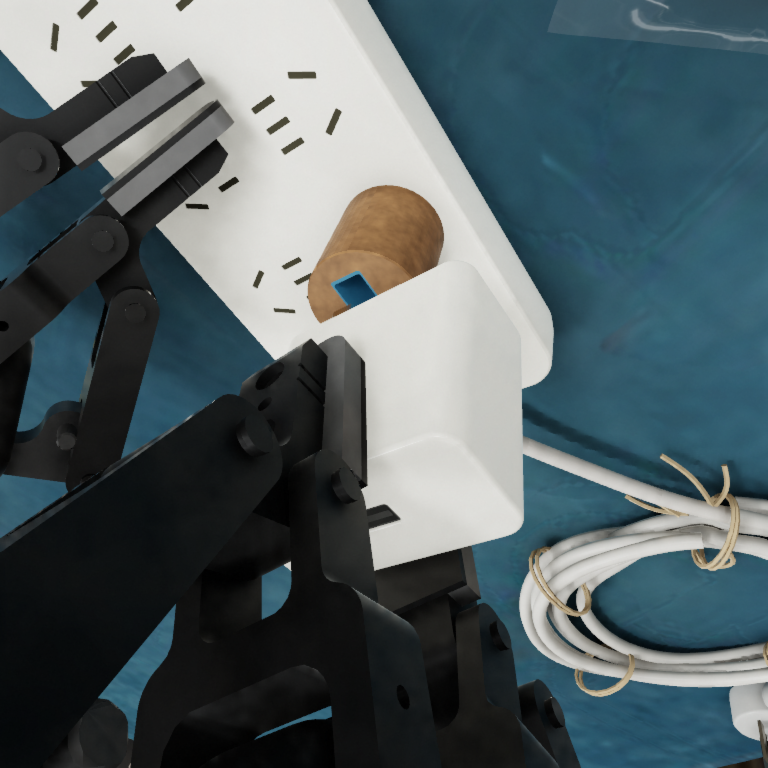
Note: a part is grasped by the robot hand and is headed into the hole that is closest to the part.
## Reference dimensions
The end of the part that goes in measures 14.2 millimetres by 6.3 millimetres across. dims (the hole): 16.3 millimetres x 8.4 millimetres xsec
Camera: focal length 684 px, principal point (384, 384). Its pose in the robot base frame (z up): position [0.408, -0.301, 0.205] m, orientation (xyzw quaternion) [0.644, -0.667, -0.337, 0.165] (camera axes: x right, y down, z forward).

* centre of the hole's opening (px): (364, 303)
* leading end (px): (358, 326)
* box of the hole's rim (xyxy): [333, 273, 394, 331]
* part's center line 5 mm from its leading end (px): (355, 338)
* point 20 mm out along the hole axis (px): (344, 351)
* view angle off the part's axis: 39.4°
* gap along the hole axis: 4.6 mm
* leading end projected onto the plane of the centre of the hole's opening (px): (362, 315)
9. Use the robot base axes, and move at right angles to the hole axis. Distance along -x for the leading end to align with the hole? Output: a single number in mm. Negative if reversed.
-4.0
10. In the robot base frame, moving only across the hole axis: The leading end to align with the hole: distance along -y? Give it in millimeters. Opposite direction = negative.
0.9
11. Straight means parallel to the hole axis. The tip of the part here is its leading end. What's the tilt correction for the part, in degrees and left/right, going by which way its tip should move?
4.4° right
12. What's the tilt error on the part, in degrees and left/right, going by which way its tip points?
4.4° left
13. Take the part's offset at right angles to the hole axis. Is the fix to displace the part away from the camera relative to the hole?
No
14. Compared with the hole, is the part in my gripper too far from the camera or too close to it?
It's too far from the camera.
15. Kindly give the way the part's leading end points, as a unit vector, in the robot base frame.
[0.02, 0.08, -1.00]
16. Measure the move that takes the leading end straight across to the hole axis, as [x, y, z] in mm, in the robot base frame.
[4.0, -0.9, 0.0]
